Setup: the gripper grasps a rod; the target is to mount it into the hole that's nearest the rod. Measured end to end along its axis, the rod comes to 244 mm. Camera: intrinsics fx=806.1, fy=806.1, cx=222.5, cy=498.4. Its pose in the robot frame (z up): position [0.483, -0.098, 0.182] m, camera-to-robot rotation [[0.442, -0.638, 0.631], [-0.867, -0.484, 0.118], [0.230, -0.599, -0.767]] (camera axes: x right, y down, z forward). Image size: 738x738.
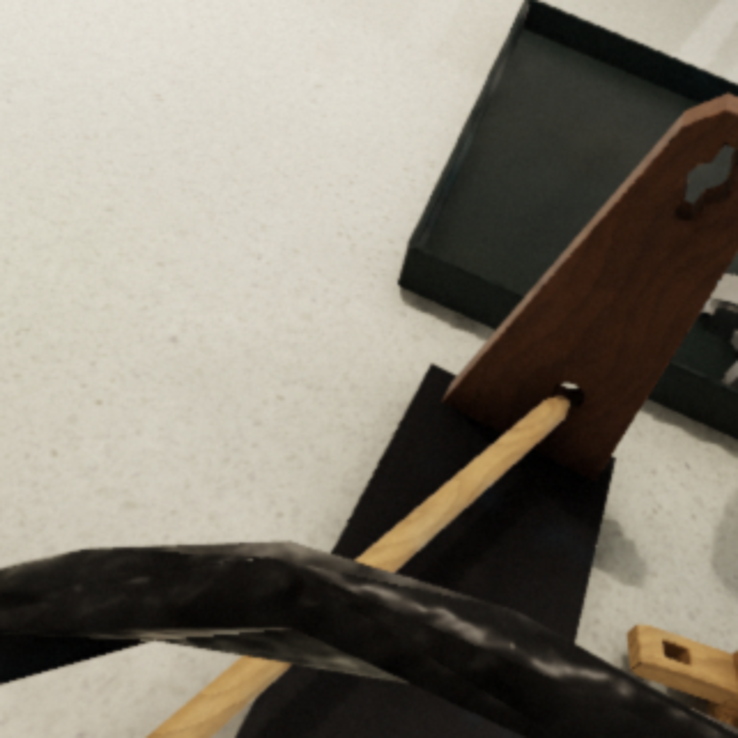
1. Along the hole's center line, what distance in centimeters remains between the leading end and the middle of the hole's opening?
0.43 cm
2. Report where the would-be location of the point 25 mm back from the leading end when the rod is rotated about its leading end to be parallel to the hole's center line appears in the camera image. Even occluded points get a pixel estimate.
[545, 452]
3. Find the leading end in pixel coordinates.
[561, 403]
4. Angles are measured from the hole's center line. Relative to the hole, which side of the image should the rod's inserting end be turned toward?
Left
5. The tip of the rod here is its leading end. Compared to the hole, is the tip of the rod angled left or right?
Right.
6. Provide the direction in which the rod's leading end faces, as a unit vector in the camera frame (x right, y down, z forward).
[0.68, -0.45, 0.58]
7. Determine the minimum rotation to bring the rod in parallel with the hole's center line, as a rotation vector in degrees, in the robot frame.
[0, -2, 18]
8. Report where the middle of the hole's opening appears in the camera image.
[566, 396]
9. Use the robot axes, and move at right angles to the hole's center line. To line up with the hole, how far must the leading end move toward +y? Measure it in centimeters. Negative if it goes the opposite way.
-0.08
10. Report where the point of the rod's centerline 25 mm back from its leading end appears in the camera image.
[523, 436]
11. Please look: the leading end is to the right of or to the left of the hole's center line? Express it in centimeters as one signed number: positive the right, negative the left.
-0.08
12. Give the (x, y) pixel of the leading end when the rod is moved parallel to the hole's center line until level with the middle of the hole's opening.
[563, 395]
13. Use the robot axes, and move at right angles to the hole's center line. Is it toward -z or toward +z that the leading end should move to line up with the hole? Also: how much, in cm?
+z, 0.02 cm
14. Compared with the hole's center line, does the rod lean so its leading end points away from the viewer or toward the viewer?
Away
